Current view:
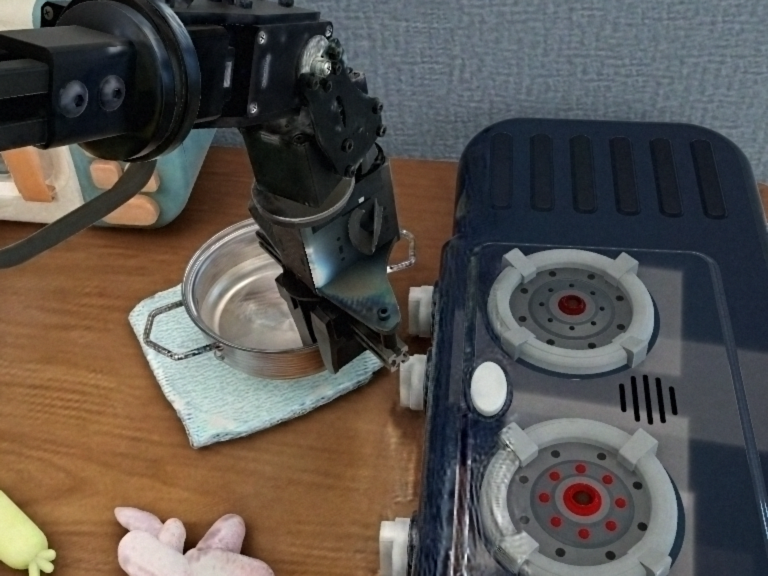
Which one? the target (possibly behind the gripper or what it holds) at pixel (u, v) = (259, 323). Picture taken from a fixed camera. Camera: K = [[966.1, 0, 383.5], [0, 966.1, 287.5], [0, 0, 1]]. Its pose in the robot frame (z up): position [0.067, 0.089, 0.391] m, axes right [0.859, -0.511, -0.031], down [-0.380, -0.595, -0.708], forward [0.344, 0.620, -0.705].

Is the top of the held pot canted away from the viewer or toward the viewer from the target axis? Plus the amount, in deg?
0 degrees
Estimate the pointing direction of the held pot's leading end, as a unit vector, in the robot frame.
[-0.01, 0.00, -1.00]
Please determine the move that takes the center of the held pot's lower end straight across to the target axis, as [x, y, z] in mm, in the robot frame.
[-9.2, 20.6, 0.0]
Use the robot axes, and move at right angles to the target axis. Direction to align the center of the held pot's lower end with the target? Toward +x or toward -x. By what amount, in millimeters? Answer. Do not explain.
9.2 mm -x
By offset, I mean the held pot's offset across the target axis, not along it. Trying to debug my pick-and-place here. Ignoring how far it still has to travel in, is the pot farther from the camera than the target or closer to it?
Closer
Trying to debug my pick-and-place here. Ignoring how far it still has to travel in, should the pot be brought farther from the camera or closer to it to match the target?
Farther
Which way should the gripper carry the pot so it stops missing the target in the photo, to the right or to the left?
It should carry it to the left.
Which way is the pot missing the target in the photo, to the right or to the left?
It's missing it to the right.
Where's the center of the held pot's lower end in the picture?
[289, 320]
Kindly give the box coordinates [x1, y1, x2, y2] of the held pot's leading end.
[209, 266, 367, 380]
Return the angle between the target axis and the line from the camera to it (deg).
44
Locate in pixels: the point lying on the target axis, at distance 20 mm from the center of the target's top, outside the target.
[255, 298]
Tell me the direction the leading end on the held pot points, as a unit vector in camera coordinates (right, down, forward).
[0.03, 0.71, 0.70]
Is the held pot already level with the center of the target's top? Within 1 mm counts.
no
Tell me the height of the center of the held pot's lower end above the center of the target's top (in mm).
15.9
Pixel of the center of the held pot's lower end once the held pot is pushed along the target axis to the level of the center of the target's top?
[291, 340]
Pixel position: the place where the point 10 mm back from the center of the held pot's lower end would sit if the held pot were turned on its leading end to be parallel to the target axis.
[287, 307]
